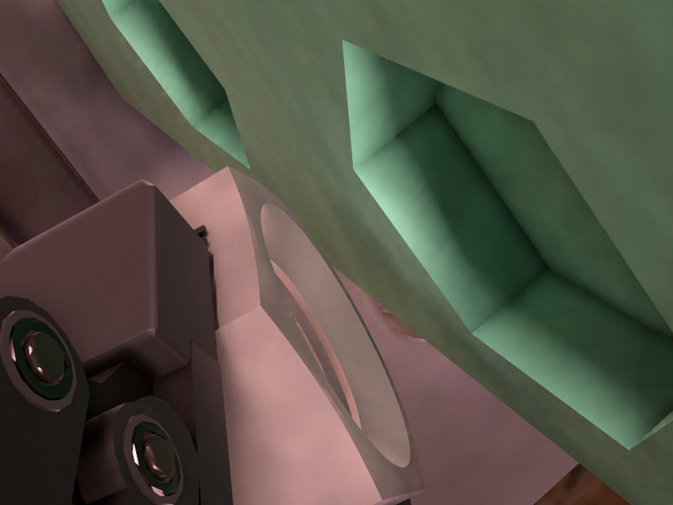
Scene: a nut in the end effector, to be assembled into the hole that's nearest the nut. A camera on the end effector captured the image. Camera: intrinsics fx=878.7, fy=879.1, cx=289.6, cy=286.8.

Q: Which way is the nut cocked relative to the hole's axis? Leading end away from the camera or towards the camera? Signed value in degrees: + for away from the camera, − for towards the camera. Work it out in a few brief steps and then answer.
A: If it were straight, the nut would be seen about 81° from end-on
It's seen about 101° from end-on
Its rear end leans 101 - 81 = 20° away from the camera, so its leading end points towards the camera
Answer: -20

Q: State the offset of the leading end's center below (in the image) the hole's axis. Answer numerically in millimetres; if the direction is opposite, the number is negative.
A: -3.7

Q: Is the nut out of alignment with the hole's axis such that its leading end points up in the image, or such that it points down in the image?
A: Down

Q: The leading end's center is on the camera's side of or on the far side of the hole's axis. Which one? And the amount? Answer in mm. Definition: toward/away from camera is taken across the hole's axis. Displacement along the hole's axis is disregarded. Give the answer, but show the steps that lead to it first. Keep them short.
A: Leading end at [338, 331], hole at [493, 256]
Gap along the axis ≈ 12.2 mm
Pushed straight in, it lands at [432, 254]
Its miss has a component of 44.3 px away from the camera
Scale that way ≈ 3.42 px/mm
Offset = 44.3 / 3.42 = 13.0 mm
Answer: Far side, 13.0 mm

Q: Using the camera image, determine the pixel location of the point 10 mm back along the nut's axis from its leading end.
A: [251, 378]

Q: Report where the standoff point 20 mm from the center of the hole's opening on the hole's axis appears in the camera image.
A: [310, 409]

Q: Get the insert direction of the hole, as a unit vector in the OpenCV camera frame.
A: [0.77, -0.62, 0.14]

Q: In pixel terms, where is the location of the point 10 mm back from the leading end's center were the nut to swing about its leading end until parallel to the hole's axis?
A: [258, 397]

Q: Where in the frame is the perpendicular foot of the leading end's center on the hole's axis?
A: [384, 348]

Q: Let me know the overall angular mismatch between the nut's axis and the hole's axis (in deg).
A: 23°
